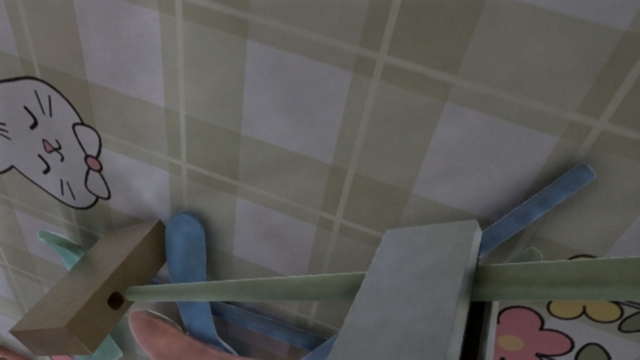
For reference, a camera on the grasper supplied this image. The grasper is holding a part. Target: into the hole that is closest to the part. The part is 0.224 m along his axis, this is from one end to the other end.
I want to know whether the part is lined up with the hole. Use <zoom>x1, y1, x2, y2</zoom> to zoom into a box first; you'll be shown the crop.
<zoom>70, 240, 170, 340</zoom>
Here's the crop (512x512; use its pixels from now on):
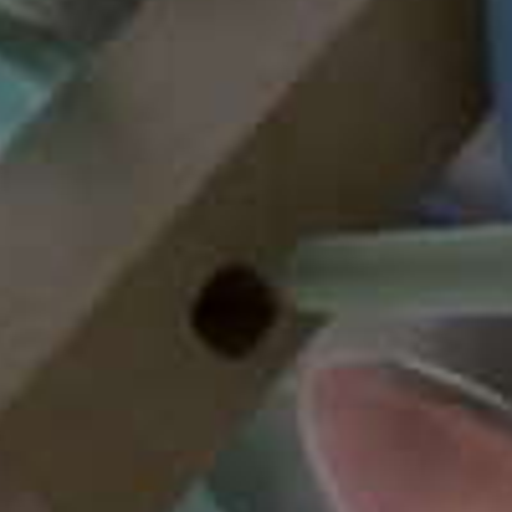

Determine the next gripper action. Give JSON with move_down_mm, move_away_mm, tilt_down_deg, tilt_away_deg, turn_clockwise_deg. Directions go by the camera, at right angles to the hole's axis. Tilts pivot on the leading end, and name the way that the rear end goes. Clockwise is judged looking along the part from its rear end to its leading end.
{"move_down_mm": 2.0, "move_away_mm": -2.3, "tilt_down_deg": -3, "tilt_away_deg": 3, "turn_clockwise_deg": 0}

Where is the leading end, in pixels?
(303, 275)

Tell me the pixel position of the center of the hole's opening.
(234, 311)

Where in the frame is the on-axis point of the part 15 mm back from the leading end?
(425, 272)

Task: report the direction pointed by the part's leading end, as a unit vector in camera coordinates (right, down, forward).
[-0.81, 0.15, 0.56]

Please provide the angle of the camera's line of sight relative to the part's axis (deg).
33°

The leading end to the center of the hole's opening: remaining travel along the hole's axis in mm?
5.2 mm

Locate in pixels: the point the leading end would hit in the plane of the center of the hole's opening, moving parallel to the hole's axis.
(260, 281)
